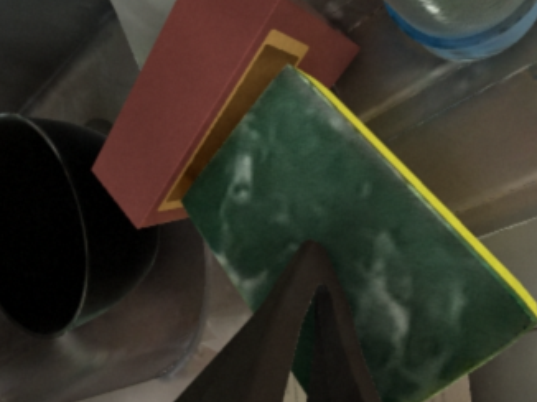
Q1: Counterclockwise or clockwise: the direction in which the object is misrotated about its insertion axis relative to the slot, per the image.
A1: clockwise
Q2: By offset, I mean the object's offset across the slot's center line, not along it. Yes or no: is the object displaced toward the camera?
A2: No
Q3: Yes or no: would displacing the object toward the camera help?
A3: Yes
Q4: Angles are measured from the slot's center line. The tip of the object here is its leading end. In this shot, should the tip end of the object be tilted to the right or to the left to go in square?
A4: It should be tilted to the left.
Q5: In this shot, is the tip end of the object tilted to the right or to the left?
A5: It's tilted to the right.
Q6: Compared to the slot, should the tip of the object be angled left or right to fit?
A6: Left.
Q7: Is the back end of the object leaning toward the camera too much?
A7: Yes
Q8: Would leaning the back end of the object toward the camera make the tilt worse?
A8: Yes
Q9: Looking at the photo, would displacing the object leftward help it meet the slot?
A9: Yes
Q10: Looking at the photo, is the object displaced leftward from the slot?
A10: No
